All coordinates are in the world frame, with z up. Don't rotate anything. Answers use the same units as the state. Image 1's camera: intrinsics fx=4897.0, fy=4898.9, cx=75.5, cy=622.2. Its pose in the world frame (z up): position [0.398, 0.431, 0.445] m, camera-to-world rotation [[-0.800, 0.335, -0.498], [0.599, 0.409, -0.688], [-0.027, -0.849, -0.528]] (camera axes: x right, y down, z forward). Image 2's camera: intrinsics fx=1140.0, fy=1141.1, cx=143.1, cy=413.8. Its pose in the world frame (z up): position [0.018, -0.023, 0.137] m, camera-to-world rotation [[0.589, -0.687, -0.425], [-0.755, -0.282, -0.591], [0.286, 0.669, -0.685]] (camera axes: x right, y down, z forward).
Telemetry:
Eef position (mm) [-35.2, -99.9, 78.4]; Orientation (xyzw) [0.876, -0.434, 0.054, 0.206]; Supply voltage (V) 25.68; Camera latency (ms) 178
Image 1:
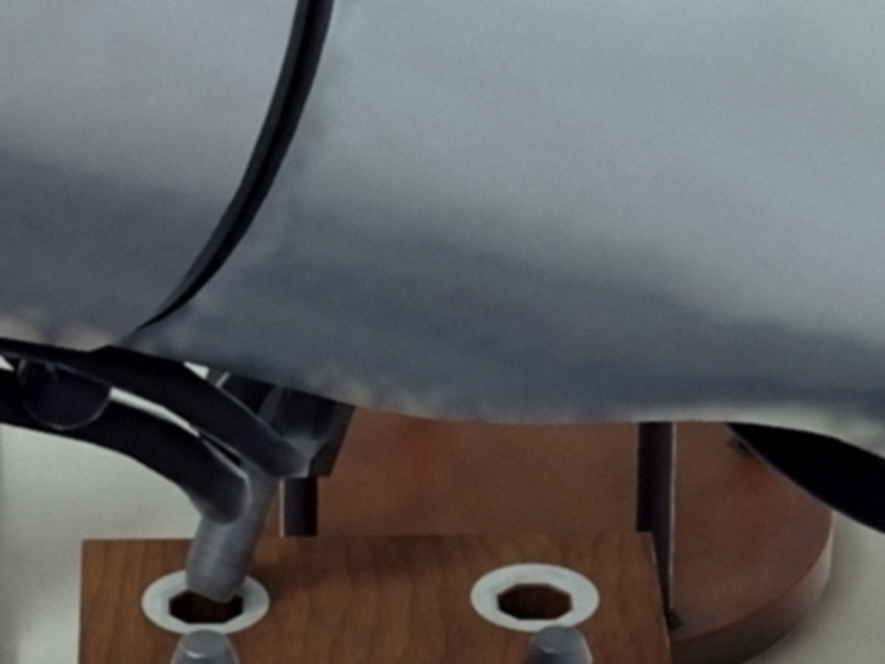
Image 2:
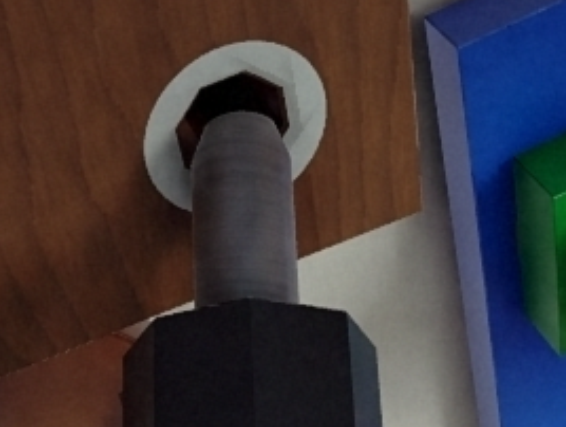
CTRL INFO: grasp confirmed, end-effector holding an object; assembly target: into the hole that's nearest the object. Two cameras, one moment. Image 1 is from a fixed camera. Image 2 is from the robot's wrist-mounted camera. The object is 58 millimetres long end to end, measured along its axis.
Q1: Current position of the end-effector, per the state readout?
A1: [-35.2, -99.9, 78.4]
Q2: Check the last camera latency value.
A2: 178 ms
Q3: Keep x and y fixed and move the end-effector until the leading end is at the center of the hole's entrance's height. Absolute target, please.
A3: [-35.2, -99.9, 76.0]
